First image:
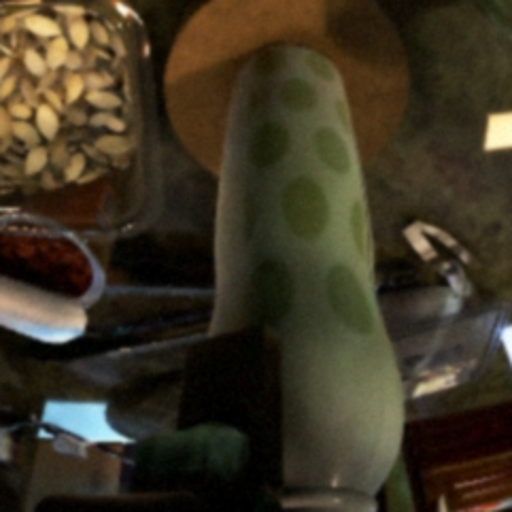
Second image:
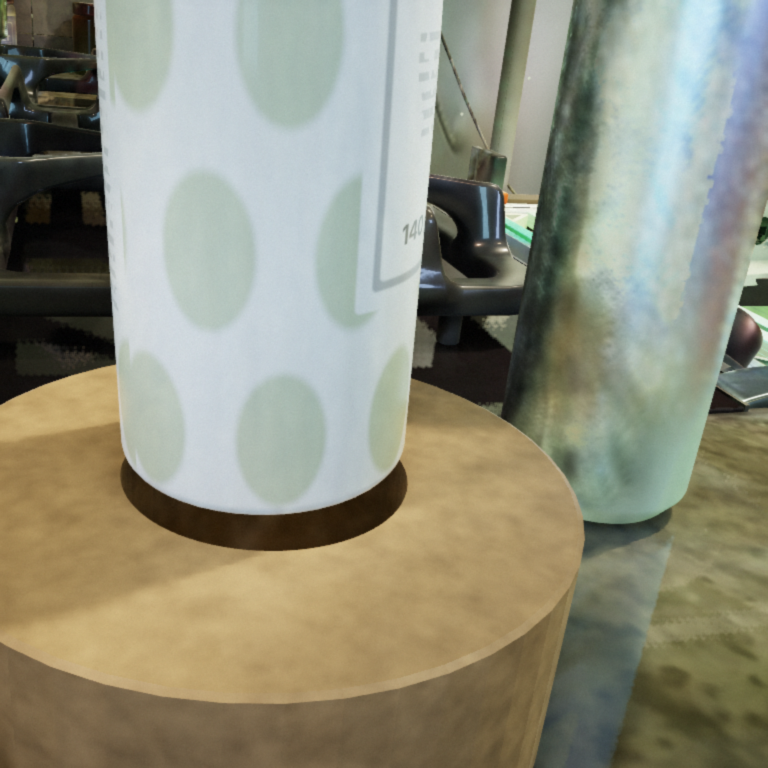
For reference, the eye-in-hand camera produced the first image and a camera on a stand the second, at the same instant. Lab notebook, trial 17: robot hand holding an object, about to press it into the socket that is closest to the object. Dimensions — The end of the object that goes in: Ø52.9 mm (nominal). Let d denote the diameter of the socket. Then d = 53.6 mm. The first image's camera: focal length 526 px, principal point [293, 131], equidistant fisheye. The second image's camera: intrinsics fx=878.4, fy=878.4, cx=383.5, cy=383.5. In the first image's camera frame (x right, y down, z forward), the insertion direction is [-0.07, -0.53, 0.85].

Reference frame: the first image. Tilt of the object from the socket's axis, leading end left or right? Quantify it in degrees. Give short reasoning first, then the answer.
Leading end at [288, 94]
50 mm back along its center line: [290, 158]
If it were straight, that would be at [295, 154]
The difference has a component of 6.0 px left
At about 2.56 px/mm, that's 6.0 / 2.56 = 2.3 mm
Its rear end leans asin(2.3 / 50) = 3° that way, so its leading end points right
Answer: Right, 3 degrees

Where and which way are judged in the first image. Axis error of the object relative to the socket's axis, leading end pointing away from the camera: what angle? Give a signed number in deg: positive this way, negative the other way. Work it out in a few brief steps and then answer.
If it were straight, the object would be seen about 28° from end-on
It's seen about 30° from end-on
Its rear end leans 30 - 28 = 2° away from the camera, so its leading end points toward the camera
Answer: -2

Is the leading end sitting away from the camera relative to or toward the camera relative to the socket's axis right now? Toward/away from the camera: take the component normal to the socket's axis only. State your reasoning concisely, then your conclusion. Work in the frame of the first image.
The first image: leading end at [288, 94], socket at [288, 95]
The second image: leading end at [266, 442], socket at [267, 469]
Let g be the gap along the axis, d the offset away from the first image's camera, and s the offset to the right in the first image
s ≈ 0.2 mm
In the first image it looks -0.8 mm out along the axis: 0.47 g + 0.88 d = -0.8
In the second image it looks 5.1 mm out along the axis: 0.87 g - 0.48 d + 0.12 s = 5.1
Solving: g = 4.1 mm, d = -3.1 mm
Answer: Toward
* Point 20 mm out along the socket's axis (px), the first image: [290, 116]
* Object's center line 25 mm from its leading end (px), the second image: [267, 321]
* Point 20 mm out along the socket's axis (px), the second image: [273, 372]
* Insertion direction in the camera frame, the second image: [-0.10, 0.91, 0.40]
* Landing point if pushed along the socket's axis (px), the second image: [265, 461]
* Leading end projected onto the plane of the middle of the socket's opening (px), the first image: [287, 90]

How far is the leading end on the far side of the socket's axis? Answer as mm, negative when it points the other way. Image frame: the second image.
3.1

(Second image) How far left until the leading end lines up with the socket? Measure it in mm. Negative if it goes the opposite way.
-0.6
